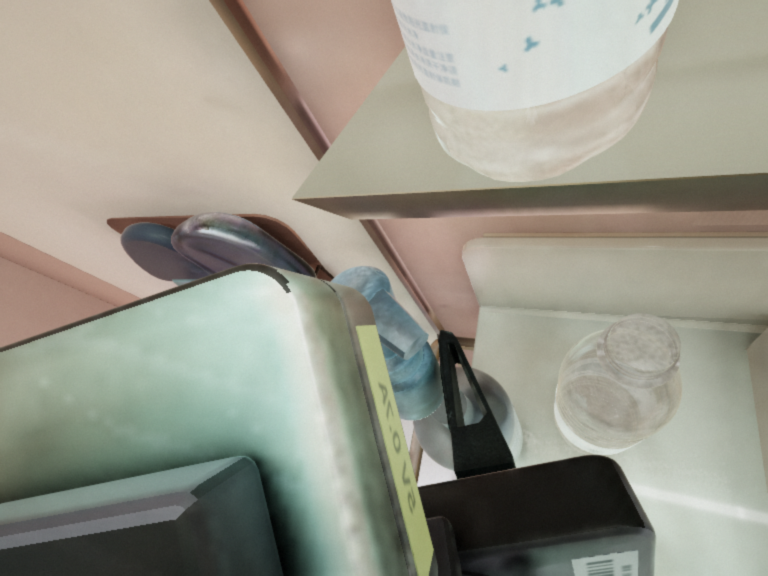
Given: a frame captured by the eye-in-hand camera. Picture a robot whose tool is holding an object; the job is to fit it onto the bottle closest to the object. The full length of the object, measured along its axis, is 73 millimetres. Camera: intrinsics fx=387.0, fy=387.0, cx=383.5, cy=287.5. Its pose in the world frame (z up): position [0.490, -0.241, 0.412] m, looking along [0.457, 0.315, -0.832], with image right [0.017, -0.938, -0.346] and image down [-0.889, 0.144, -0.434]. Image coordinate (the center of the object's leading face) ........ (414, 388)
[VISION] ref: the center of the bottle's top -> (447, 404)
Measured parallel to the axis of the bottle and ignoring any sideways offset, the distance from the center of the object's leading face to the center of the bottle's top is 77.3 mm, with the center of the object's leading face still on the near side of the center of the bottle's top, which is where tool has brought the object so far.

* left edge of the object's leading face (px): (383, 391)
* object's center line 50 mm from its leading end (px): (374, 325)
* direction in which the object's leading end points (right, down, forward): [0.34, 0.64, 0.69]
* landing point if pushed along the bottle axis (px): (449, 416)
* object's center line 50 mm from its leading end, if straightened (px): (373, 357)

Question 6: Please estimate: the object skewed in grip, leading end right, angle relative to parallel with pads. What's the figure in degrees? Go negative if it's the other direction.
0

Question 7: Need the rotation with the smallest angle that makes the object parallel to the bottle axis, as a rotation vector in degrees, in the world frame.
[1, -14, 0]

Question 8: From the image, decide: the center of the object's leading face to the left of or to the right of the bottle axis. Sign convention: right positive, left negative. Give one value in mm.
0.5

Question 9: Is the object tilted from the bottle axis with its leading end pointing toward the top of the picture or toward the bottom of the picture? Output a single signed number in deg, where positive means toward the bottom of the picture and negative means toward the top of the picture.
14

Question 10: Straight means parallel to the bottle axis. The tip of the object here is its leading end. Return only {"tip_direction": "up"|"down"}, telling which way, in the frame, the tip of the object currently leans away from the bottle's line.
{"tip_direction": "down"}

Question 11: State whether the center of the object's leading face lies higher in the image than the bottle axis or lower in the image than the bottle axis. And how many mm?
lower, 7.0 mm

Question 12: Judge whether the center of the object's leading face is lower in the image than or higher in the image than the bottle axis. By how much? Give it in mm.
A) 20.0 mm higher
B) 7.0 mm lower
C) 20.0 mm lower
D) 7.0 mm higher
B

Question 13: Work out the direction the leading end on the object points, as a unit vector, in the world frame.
[-0.24, -0.01, -0.97]
